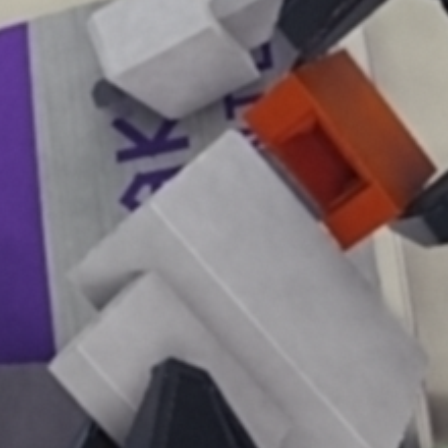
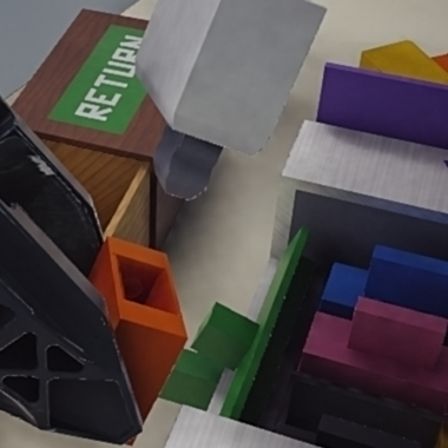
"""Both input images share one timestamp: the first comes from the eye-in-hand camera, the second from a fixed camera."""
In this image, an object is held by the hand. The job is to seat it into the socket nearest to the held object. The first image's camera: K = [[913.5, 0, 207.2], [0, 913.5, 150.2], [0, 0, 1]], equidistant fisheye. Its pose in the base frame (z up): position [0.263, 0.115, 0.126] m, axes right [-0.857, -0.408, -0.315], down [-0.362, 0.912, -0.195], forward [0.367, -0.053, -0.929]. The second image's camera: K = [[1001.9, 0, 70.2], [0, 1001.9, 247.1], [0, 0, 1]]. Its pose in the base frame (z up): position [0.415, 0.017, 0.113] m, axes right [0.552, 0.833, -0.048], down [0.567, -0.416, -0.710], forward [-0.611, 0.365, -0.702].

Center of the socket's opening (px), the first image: [319, 162]
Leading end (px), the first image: [284, 188]
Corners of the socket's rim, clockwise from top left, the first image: [272, 143], [311, 111], [366, 182], [326, 212]
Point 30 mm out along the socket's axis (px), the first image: [246, 219]
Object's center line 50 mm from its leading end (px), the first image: [142, 360]
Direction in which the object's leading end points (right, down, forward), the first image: [0.39, -0.36, 0.85]
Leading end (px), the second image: [172, 187]
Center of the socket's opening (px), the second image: [144, 284]
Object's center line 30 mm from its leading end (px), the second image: [235, 37]
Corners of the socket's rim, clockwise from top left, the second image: [117, 256], [162, 271], [173, 313], [125, 298]
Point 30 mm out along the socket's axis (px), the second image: [208, 154]
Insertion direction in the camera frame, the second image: [-0.37, 0.82, 0.43]
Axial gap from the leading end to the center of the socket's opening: 21.5 mm
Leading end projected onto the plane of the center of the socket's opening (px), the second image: [127, 279]
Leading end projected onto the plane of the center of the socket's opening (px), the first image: [333, 151]
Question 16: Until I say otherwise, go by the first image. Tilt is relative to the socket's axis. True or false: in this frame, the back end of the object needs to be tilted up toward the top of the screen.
True
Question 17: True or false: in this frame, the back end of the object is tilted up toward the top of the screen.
False
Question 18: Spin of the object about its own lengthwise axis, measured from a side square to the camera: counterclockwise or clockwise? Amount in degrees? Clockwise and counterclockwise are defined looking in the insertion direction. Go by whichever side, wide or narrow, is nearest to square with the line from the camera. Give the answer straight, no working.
Clockwise, 11 deg
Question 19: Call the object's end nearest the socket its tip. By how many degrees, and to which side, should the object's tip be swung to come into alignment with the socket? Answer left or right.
5 degrees, right
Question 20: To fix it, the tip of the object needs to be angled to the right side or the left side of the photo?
It needs to be angled to the right side.
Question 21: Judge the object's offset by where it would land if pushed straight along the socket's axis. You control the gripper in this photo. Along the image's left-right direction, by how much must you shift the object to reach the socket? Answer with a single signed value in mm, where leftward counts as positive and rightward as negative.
+2.6 mm
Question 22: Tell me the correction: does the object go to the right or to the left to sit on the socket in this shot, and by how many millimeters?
To the left, 2.6 millimeters
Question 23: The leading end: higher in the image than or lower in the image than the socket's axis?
Higher
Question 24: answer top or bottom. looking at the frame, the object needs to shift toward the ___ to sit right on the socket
bottom
